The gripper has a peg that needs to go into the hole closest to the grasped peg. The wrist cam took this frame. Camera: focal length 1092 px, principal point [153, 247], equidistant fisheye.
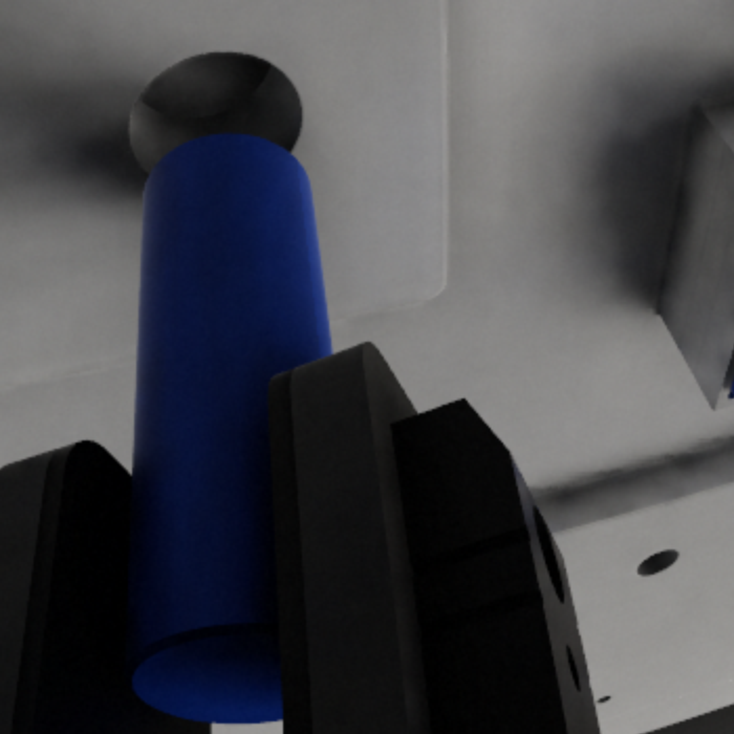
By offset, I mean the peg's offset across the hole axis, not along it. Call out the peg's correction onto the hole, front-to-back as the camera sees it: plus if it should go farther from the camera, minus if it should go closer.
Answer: -4.1 mm
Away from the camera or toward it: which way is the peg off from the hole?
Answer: away
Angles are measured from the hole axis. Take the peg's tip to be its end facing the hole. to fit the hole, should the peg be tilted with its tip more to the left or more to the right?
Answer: left
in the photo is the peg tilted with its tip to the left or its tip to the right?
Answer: right
